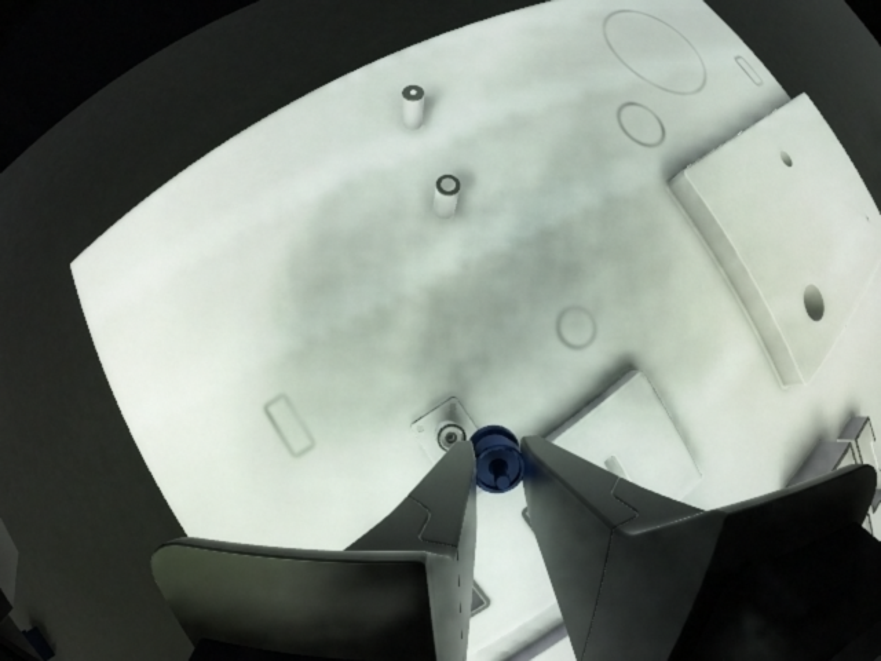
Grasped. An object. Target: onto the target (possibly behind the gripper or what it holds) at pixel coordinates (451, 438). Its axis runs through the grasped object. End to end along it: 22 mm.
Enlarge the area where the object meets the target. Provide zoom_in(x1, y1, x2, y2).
zoom_in(400, 340, 590, 530)
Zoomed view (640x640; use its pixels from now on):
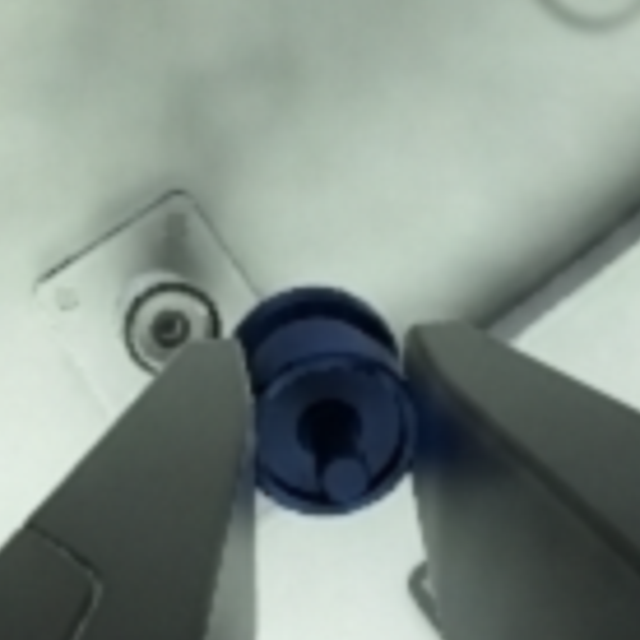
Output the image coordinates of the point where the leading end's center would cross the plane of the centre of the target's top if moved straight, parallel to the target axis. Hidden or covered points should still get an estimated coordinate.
(298, 359)
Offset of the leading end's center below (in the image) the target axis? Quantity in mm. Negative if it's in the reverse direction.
2.7
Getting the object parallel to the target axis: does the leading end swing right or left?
left
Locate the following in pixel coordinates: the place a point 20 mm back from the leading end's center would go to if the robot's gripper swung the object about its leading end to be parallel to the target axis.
(364, 402)
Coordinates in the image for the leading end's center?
(310, 367)
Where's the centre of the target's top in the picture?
(173, 331)
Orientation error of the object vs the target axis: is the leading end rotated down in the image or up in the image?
up
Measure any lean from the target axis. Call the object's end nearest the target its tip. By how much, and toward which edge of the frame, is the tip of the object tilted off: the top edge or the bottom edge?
13° toward the top edge
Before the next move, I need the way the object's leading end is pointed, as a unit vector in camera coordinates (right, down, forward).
[0.01, -0.08, 1.00]
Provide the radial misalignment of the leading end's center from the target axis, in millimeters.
11.1 mm
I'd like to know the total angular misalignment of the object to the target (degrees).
14°
